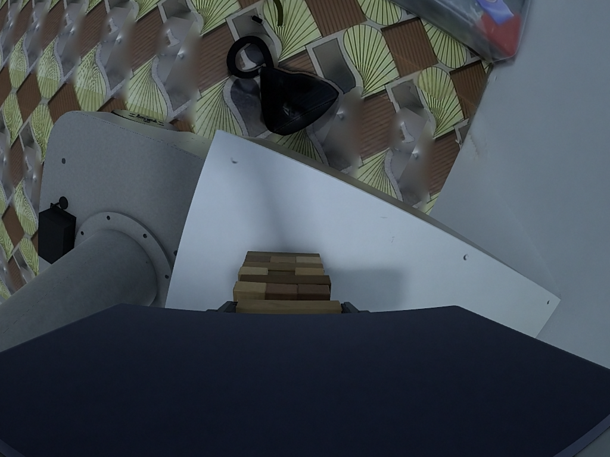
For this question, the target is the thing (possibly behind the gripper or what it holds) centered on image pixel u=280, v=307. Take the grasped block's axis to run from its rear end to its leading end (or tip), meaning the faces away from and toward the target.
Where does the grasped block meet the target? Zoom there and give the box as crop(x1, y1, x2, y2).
crop(190, 220, 370, 400)
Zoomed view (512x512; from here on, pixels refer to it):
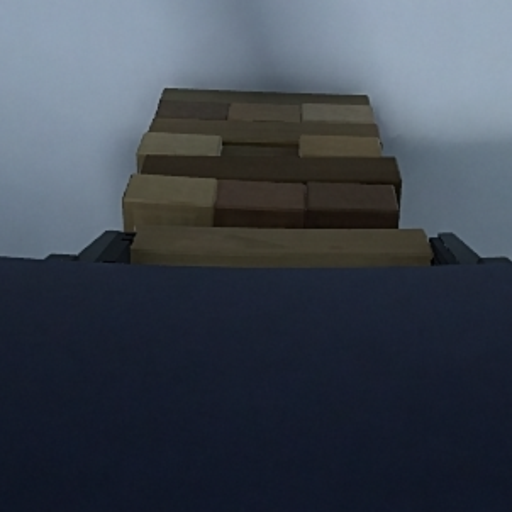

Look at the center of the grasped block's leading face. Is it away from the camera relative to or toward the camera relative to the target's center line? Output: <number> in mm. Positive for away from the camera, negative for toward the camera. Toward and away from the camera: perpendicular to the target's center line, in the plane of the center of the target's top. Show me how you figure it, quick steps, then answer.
Leading end at [279, 269], target at [258, 248]
Gap along the axis ≈ 7.7 mm
Pushed straight on, it lands at [279, 250]
Its miss has a component of 1.9 px away from the camera
Scale that way ≈ 3.39 px/mm
Offset = 1.9 / 3.39 = 0.6 mm
Answer: 0.6

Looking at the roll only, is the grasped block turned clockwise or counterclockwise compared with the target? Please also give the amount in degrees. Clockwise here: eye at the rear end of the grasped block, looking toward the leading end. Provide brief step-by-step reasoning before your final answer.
Across its leading end, its midline runs from [137, 264] to [421, 268]
Matched to the target, that would run from [137, 262] to [421, 271]
So it's rolled about 1° counterclockwise
Answer: Counterclockwise, 1°

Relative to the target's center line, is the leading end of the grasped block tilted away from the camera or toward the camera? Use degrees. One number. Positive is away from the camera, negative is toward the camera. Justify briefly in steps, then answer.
If it were straight, the grasped block would be seen about 36° from end-on
It's seen about 29° from end-on
Its rear end leans 36 - 29 = 7° toward the camera, so its leading end points away from the camera
Answer: 7
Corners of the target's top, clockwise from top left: [211, 205], [307, 209], [303, 287], [212, 283]
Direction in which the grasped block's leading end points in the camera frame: [-0.05, -0.20, 0.98]
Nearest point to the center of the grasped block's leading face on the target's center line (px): [257, 266]
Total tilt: 7°
